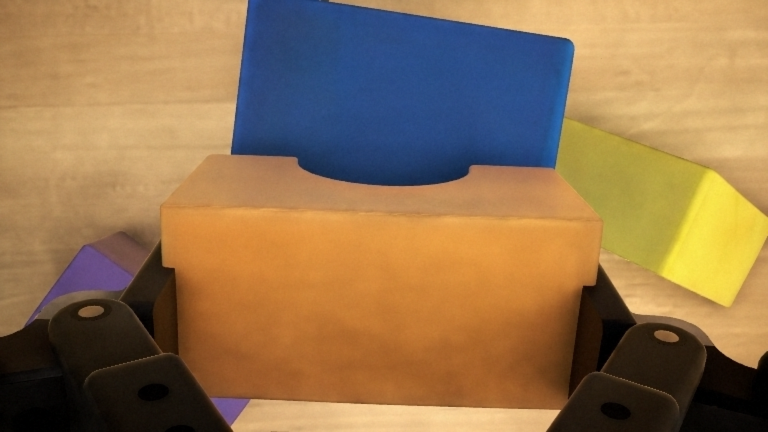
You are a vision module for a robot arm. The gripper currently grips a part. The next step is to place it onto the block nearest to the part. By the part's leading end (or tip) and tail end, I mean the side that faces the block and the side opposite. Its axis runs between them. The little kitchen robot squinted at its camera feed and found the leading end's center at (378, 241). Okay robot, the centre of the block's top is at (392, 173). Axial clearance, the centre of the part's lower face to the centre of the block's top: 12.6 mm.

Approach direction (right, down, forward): [-0.02, -0.12, 0.99]
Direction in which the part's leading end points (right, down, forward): [-0.01, -0.30, 0.96]
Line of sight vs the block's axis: 4°
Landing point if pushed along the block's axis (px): (377, 233)
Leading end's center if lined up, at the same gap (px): (394, 177)
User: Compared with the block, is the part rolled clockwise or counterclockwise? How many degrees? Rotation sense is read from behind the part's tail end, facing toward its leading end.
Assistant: 5° counterclockwise
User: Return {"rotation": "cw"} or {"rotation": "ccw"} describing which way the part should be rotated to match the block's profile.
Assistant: {"rotation": "cw"}
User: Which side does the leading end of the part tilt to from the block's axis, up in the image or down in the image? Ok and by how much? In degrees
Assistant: 11° up
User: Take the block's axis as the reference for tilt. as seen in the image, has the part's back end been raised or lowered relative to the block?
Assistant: it's been lowered.
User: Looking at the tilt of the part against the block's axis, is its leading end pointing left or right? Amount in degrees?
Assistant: 1° right
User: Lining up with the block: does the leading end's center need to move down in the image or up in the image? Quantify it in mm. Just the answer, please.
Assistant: 14.4 mm up
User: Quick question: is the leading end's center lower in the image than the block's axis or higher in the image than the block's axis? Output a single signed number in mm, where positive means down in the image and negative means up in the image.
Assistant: 14.4
